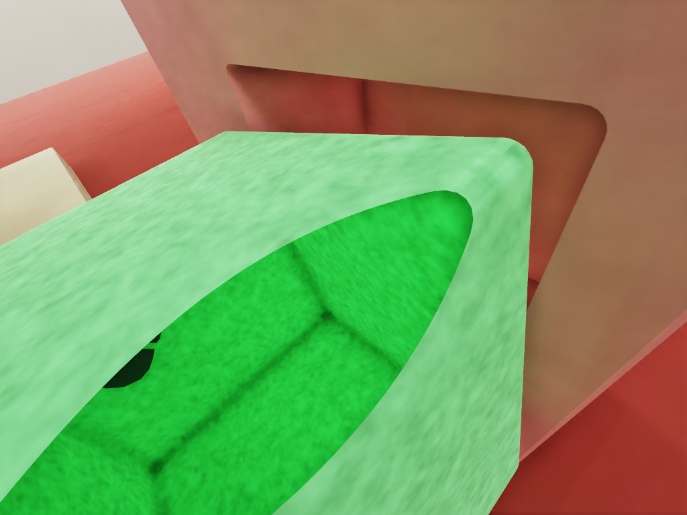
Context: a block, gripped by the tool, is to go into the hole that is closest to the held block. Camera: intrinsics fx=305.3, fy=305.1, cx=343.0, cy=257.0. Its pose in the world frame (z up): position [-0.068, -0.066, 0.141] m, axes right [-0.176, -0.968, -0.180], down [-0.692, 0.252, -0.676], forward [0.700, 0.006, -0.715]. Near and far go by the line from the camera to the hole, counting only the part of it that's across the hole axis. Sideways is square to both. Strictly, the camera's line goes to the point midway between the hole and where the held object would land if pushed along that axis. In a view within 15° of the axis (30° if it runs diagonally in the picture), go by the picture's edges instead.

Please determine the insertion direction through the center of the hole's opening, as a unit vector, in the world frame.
[0.58, -0.82, 0.00]

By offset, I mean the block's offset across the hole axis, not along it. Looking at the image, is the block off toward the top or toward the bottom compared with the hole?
It's off toward the bottom of the image.

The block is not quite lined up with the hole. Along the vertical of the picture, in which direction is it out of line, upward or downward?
Downward
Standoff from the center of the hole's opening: 6 mm

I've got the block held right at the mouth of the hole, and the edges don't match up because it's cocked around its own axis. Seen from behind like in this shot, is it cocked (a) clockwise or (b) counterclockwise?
b

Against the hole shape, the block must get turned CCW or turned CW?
CW

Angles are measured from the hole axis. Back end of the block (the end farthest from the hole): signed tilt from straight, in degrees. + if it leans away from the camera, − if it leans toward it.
3°

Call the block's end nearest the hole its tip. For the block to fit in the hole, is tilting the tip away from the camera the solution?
Yes

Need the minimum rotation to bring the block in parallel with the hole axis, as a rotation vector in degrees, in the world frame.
[1, 0, 3]
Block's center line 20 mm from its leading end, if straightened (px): (281, 363)

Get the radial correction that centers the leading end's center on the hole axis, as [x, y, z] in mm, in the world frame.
[3.9, 2.8, 3.1]
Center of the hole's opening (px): (364, 241)

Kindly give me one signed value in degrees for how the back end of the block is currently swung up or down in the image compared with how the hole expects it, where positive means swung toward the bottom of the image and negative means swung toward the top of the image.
-2°
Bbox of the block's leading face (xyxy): [229, 127, 546, 461]
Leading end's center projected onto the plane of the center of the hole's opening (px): (385, 263)
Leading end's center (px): (365, 282)
